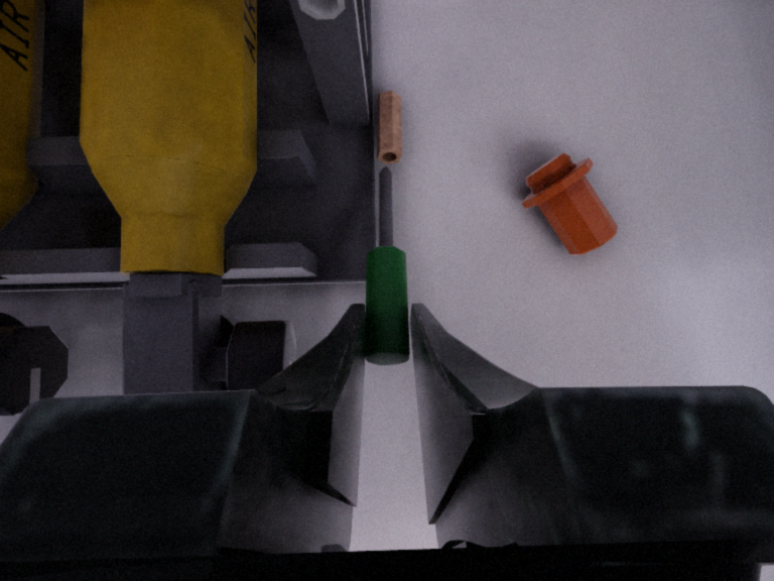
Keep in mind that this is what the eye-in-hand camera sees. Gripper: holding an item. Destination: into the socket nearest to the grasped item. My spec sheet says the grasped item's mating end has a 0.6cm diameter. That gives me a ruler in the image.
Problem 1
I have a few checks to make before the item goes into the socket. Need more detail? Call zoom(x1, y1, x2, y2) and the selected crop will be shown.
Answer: zoom(330, 130, 440, 240)
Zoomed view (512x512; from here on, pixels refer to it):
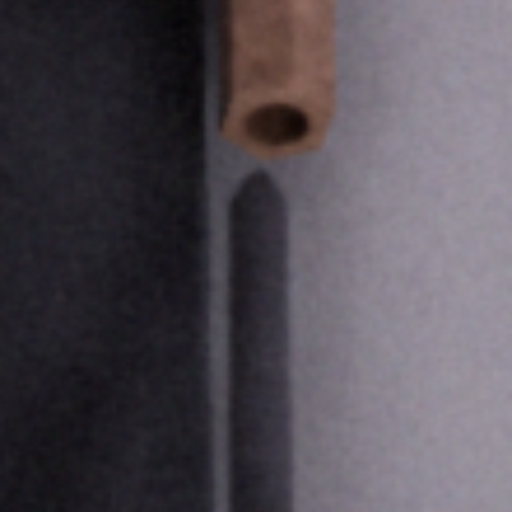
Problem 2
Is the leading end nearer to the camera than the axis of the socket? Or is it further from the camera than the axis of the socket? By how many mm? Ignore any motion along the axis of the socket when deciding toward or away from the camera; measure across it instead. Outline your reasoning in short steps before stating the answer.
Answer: Leading end at (258, 178), socket at (276, 124)
Gap along the axis ≈ 5.0 mm
Pushed straight in, it lands at (258, 136)
Its miss has a component of 11.5 px further from the camera
Scale that way ≈ 6.13 px/mm
Offset = 11.5 / 6.13 = 1.9 mm
=> further, 1.9 mm
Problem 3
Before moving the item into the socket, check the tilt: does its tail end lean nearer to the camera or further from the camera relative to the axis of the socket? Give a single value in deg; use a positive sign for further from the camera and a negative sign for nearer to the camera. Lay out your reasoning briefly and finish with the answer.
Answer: Leading end at (258, 178)
30 mm back along its center line: (261, 411)
If it were straight, that would be at (260, 443)
The difference has a component of 27.2 px nearer to the camera
At about 4.91 px/mm, that's 27.2 / 4.91 = 5.5 mm
Its tail end leans asin(5.5 / 30) = 11° that way, so its leading end points further from the camera
=> -11
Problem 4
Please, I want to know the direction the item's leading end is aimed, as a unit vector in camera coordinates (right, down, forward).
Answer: [-0.01, -0.88, 0.47]
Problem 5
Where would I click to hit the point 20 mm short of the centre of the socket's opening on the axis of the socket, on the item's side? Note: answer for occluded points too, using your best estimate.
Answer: (278, 297)
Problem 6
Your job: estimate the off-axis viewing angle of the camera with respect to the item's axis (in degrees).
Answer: 44 degrees
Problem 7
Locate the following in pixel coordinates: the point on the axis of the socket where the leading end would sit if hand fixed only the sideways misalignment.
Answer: (276, 167)
